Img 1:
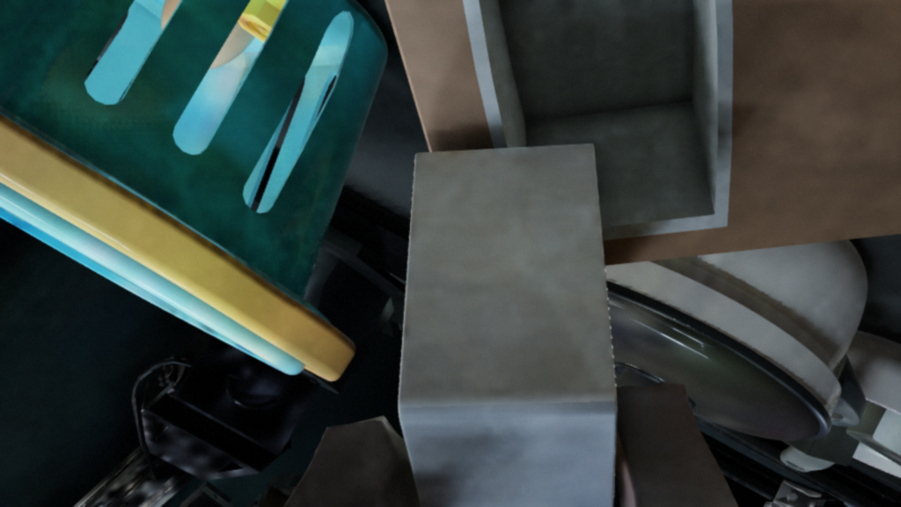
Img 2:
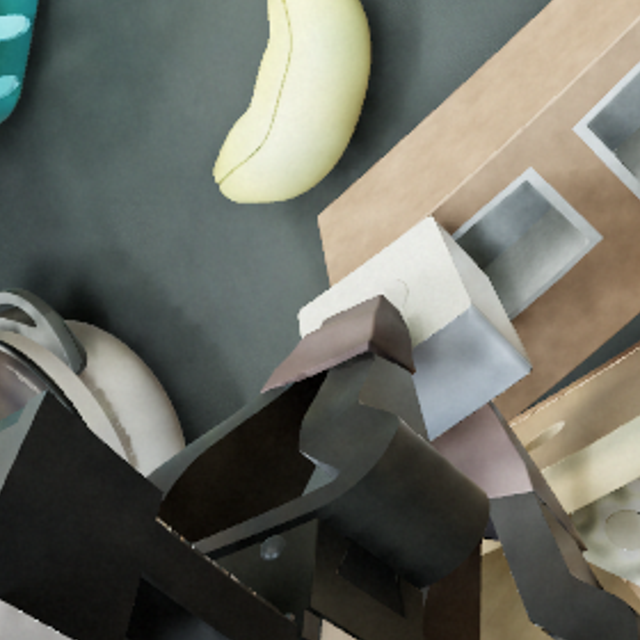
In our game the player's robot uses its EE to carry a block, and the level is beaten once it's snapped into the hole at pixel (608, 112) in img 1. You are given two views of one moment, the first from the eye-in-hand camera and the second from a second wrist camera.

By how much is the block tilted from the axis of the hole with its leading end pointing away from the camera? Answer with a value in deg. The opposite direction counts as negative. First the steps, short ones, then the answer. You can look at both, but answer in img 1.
Leading end at (512, 244)
30 mm back along its center line: (515, 442)
If it were straight, that would be at (516, 443)
The difference has a component of 1.1 px toward the camera
At about 4.45 px/mm, that's 1.1 / 4.45 = 0.2 mm
Its tail end leans asin(0.2 / 30) = 0° that way
Answer: 0
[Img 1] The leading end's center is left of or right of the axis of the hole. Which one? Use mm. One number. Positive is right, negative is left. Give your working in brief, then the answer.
Leading end at (512, 244), hole at (608, 112)
Gap along the axis ≈ 2.7 mm
Pushed straight in, it lands at (511, 228)
Its miss has a component of 103.5 px left
Scale that way ≈ 7.94 px/mm
Offset = 103.5 / 7.94 = 13.0 mm
Answer: -13.0
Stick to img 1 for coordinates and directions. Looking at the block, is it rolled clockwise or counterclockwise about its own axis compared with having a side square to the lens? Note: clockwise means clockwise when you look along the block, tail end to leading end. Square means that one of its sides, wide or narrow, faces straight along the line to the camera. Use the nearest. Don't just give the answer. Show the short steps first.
Across its leading end, its midline runs from (432, 248) to (592, 240)
Square to the camera, that would run from (432, 245) to (592, 243)
So it's rolled about 3° counterclockwise
Answer: counterclockwise
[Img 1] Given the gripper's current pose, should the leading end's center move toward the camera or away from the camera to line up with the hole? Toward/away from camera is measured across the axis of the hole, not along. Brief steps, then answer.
Img 1: leading end at (512, 244), hole at (608, 112)
Img 2: leading end at (392, 293), hole at (492, 270)
Let g be the gap along the axis, d the offset away from img 1's camera, and s the offset to the right in img 1
s ≈ -13.0 mm
In img 1 it looks 15.5 mm out along the axis: 0.68 g + 0.73 d + 0.06 s = 15.5
In img 2 it looks -22.2 mm across the axis (right is positive): -0.97 d + 0.24 s = -22.2
Solving: g = 2.8 mm, d = 19.7 mm
Answer: toward
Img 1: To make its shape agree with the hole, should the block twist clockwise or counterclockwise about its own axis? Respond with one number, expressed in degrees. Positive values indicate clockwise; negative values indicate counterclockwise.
-5
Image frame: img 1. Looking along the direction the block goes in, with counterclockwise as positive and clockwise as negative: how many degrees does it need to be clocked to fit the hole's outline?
5°
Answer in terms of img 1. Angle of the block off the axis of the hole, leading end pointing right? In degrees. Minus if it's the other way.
0
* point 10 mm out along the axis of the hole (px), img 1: (615, 172)
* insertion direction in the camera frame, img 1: [0.02, -0.77, 0.64]
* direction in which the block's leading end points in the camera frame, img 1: [0.03, -0.76, 0.65]
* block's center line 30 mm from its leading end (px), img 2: (418, 372)
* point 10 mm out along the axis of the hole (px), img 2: (504, 293)
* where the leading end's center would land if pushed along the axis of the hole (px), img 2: (391, 287)
